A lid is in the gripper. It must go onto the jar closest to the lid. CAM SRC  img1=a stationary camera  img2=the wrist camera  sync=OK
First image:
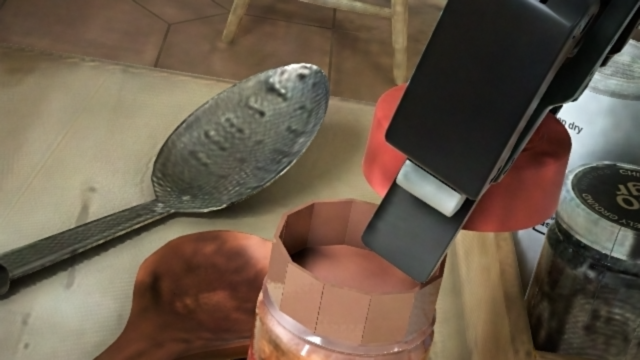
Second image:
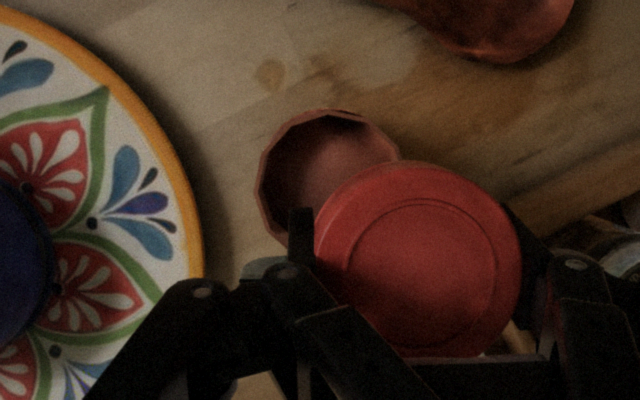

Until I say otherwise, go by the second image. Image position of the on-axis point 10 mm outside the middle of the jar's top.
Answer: (333, 193)
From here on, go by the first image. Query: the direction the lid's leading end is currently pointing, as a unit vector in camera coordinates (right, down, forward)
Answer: [-0.15, 0.87, 0.47]
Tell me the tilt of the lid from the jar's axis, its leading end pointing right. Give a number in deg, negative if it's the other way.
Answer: +1
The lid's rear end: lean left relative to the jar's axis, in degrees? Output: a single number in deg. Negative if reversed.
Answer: +1
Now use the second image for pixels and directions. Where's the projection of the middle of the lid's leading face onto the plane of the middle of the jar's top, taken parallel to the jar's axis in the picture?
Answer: (393, 242)
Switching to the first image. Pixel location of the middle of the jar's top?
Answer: (361, 244)
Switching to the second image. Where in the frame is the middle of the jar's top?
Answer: (331, 189)
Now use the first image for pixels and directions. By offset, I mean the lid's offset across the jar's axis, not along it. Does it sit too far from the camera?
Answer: Yes.
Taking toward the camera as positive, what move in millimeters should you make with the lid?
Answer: 13.7 mm
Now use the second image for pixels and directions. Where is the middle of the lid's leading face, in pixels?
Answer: (404, 257)
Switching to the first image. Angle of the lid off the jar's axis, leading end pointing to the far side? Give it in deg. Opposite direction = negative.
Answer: -1
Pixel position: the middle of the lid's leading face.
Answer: (460, 181)
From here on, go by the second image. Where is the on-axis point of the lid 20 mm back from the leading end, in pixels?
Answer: (419, 275)
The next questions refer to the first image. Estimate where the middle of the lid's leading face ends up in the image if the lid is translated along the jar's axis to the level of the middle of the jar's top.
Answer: (445, 238)
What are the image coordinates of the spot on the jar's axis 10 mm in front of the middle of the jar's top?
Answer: (367, 214)
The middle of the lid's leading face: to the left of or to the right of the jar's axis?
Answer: right
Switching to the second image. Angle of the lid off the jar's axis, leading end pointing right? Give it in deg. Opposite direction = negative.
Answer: -1
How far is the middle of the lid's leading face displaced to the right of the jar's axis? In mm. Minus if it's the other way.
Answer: +20.3
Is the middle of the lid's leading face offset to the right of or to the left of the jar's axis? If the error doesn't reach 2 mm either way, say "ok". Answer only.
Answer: right
